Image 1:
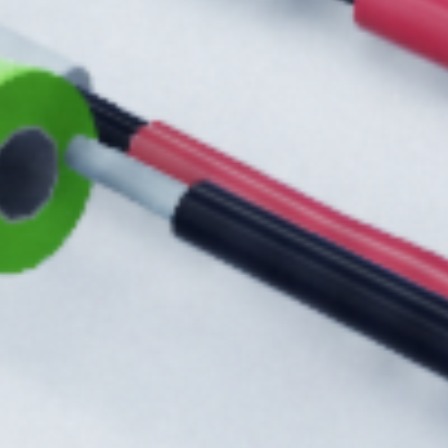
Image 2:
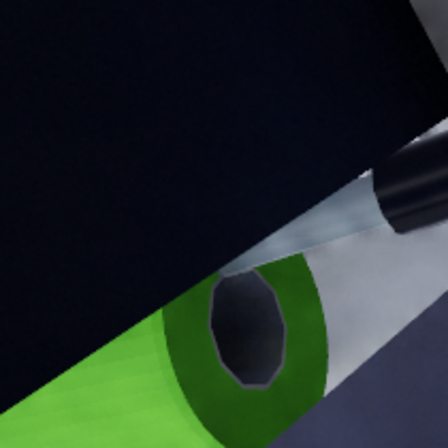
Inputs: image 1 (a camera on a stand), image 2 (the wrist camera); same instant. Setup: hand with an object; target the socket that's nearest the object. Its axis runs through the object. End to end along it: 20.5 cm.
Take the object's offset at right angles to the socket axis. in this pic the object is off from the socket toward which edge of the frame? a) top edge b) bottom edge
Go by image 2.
a
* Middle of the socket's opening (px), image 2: [248, 326]
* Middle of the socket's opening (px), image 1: [24, 174]

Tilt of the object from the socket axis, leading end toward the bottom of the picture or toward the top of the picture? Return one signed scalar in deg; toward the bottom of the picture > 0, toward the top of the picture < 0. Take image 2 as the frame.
4

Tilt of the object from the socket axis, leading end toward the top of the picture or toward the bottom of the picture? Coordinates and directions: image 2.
Down
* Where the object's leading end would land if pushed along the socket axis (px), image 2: [210, 255]
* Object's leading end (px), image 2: [218, 253]
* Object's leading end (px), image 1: [76, 151]
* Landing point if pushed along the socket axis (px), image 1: [70, 149]
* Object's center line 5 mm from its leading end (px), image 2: [304, 224]
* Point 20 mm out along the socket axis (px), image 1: [268, 250]

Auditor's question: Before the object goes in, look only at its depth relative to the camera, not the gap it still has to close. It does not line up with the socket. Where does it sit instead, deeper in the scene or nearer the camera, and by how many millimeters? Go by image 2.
Nearer the camera, 1.8 mm
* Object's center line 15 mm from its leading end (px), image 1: [256, 242]
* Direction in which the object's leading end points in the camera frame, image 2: [-0.86, 0.33, 0.39]

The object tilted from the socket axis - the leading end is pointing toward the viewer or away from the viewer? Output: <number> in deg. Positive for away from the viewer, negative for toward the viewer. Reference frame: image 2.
-9

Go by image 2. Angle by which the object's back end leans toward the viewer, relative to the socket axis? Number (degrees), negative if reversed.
-9
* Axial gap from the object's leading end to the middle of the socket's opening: 0.5 mm

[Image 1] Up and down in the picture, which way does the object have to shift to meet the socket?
Down
